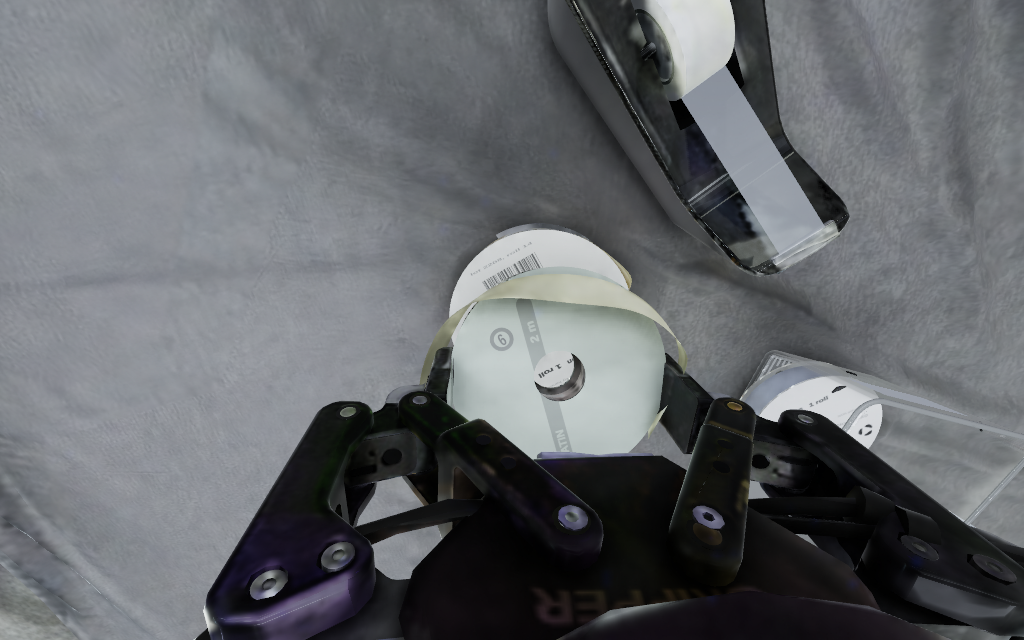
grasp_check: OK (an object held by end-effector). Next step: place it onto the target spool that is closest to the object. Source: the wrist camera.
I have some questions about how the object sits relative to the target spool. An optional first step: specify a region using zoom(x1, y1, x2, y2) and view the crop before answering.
zoom(360, 130, 730, 500)
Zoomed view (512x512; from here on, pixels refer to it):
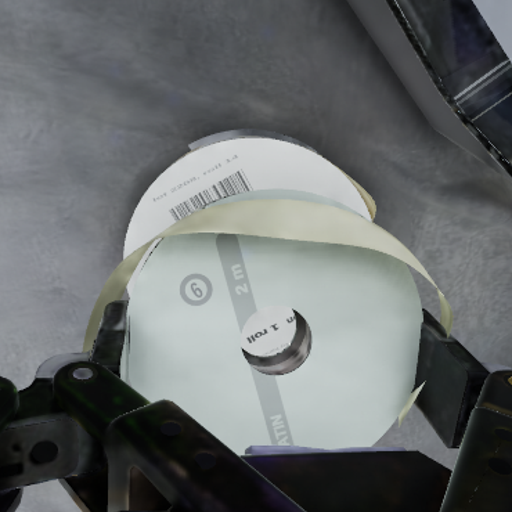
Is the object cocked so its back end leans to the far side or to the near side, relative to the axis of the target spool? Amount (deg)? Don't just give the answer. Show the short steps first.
Leading end at (264, 324)
30 mm back along its center line: (283, 350)
If it were straight, that would be at (279, 379)
The difference has a component of 24.7 px to the near side
At about 3.31 px/mm, that's 24.7 / 3.31 = 7.5 mm
Its back end leans asin(7.5 / 30) = 14° that way, so its leading end points to the far side
Answer: Near side, 14°
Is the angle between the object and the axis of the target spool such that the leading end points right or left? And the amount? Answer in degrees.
Left, 6°
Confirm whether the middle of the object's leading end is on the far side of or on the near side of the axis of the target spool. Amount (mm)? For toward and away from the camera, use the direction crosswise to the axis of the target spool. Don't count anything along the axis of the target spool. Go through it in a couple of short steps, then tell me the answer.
Leading end at (264, 324), target spool at (250, 267)
Gap along the axis ≈ 45.9 mm
Pushed straight on, it lands at (248, 269)
Its miss has a component of 0.5 px to the far side
Scale that way ≈ 2.37 px/mm
Offset = 0.5 / 2.37 = 0.2 mm
Answer: Far side, 0.2 mm
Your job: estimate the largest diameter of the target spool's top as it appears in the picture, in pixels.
254 px
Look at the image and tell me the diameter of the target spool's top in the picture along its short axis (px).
236 px
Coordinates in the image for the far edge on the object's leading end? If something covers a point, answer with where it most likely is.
(302, 446)
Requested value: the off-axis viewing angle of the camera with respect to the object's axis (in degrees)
16°
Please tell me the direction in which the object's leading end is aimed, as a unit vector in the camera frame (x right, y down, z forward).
[-0.07, -0.11, 0.99]
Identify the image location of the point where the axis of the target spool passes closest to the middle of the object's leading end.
(266, 323)
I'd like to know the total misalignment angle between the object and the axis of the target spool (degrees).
16°
